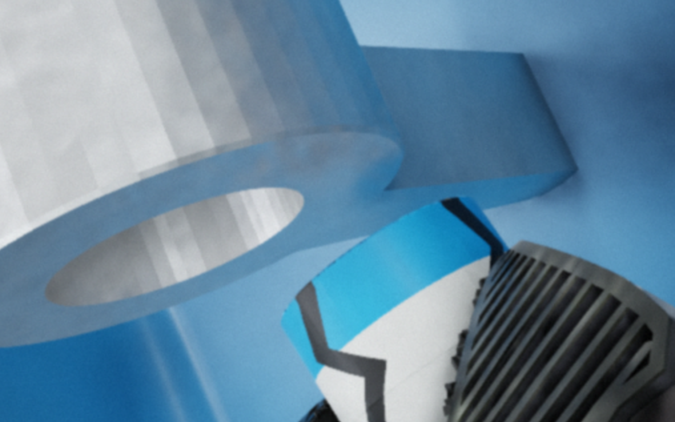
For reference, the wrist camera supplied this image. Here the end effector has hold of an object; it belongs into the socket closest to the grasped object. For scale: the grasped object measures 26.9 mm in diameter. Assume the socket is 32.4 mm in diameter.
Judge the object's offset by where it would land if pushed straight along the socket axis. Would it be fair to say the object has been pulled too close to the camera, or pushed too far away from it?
pulled
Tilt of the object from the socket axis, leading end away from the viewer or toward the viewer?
away
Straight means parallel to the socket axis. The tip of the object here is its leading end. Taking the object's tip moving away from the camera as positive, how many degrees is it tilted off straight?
4°
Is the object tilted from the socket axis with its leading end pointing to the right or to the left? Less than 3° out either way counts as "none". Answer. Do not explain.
left
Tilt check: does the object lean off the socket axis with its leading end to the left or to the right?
left
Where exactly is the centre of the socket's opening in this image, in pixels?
(177,249)
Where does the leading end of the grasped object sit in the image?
(378,264)
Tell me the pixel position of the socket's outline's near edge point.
(152,217)
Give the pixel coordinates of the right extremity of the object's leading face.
(474,204)
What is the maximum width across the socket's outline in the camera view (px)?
277 px
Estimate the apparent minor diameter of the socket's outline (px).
70 px
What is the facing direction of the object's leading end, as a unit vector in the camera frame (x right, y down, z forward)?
[-0.53, -0.80, 0.27]
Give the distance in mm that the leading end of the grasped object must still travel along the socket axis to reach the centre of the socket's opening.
11.3 mm
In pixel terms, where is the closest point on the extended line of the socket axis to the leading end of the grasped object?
(211,336)
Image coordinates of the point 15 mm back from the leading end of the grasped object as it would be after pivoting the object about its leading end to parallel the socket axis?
(429,382)
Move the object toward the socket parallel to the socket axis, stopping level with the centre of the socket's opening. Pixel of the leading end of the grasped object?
(341,178)
